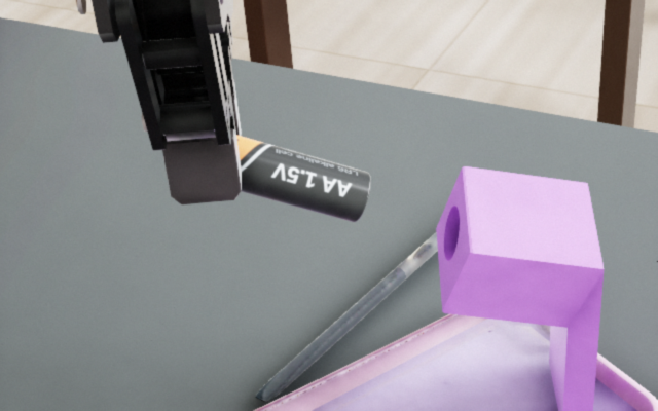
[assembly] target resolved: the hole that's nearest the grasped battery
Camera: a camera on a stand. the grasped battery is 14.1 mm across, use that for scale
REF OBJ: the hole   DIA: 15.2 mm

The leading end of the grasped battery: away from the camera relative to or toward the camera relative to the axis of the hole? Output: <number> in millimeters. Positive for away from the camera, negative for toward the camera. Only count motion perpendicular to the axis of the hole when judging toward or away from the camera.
1

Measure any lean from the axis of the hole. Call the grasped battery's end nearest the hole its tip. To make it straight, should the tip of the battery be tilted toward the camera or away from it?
The tip should be tilted 5.8° toward the camera.

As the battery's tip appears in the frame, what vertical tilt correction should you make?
Tip tilted up

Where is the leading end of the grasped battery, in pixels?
(362, 197)

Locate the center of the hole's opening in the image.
(451, 233)

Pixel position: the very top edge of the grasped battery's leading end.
(369, 172)

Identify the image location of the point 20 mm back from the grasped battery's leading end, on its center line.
(293, 178)

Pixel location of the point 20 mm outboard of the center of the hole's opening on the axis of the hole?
(380, 224)

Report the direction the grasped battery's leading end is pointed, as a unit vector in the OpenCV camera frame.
[0.94, 0.26, 0.24]

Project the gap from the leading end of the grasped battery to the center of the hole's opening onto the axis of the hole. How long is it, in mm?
25 mm

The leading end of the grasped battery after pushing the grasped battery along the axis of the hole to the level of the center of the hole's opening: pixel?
(453, 209)
